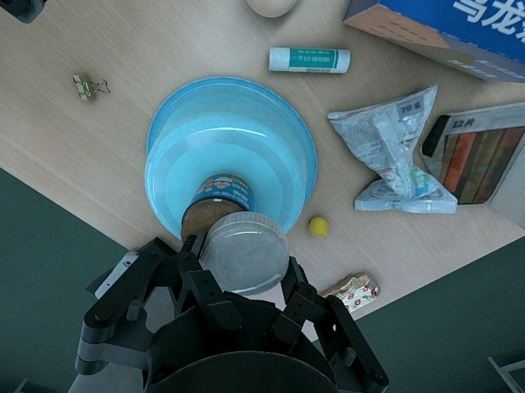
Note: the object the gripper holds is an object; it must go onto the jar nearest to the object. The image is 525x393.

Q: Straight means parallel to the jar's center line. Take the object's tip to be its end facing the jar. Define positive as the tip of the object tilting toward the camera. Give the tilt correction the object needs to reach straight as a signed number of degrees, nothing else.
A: 5

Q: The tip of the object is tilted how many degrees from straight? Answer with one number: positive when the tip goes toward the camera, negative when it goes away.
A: -5°

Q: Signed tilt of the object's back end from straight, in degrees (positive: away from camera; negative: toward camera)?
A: -5°

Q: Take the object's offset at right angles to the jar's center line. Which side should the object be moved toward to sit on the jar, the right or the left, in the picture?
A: left
